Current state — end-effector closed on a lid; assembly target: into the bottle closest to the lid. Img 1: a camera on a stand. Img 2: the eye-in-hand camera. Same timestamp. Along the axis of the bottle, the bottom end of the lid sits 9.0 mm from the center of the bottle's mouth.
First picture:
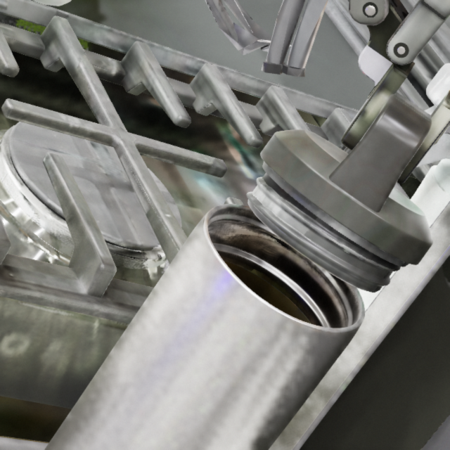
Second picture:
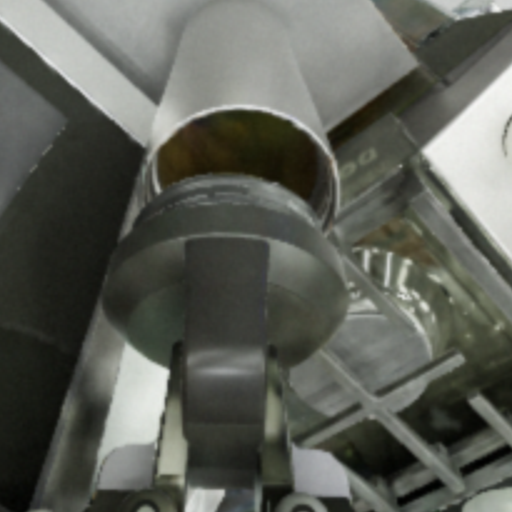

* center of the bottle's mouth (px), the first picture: (285, 266)
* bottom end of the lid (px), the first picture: (310, 248)
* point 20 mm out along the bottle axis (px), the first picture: (312, 227)
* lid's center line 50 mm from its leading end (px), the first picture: (384, 143)
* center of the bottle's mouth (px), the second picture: (238, 198)
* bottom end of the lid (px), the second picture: (226, 232)
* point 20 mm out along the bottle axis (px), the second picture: (240, 233)
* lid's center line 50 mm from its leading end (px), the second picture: (224, 384)
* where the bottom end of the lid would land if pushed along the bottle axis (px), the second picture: (226, 216)
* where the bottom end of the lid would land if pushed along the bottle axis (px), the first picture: (298, 265)
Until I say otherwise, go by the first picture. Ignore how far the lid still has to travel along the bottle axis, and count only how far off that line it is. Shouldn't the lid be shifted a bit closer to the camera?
Yes
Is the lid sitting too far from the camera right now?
Yes
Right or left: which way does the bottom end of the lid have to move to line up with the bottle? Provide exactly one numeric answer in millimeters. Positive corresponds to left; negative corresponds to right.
4
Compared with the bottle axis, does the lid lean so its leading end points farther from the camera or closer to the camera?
closer
